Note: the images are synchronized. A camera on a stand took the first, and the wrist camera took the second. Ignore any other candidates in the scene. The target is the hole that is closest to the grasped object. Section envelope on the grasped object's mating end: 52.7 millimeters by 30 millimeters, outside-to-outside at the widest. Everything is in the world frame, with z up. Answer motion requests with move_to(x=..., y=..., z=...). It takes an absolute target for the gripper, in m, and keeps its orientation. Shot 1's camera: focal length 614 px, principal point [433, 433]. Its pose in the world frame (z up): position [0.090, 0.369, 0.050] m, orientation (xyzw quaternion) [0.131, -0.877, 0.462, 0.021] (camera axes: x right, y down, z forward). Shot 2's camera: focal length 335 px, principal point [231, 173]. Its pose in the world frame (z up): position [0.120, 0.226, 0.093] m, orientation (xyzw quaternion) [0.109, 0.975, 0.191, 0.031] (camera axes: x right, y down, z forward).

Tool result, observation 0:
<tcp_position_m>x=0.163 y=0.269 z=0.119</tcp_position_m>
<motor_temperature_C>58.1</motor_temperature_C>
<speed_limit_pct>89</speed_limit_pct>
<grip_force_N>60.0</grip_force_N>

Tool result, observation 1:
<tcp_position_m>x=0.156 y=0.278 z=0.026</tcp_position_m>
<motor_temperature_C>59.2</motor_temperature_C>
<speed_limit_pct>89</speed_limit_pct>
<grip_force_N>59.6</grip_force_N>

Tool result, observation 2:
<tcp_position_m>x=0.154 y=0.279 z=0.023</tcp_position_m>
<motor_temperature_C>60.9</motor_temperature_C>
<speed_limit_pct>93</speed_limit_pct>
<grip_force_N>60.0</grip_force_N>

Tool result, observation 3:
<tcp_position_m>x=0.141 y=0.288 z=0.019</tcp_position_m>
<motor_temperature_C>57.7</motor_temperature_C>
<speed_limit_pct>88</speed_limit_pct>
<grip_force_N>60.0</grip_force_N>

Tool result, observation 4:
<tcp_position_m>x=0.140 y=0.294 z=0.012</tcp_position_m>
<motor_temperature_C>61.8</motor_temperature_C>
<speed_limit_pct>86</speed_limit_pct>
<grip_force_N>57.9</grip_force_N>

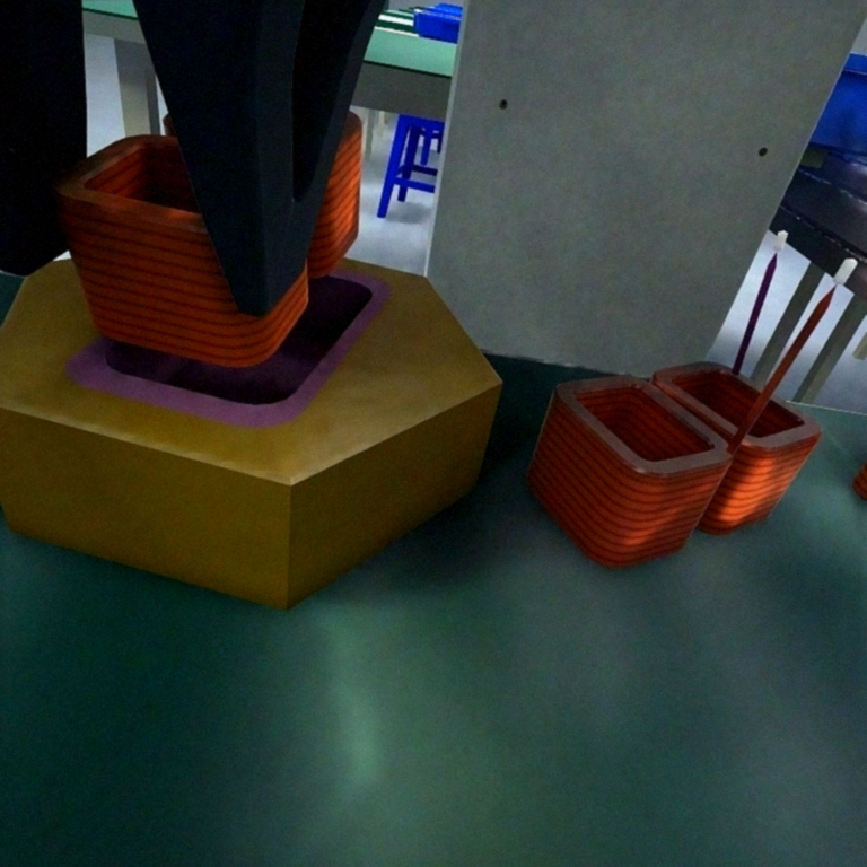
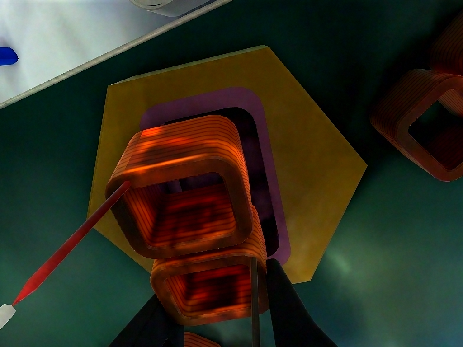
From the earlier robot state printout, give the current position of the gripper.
x=0.140 y=0.294 z=0.012

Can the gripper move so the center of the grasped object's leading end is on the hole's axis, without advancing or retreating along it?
move_to(x=0.136, y=0.297, z=0.012)

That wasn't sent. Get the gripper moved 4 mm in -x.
move_to(x=0.136, y=0.294, z=0.012)
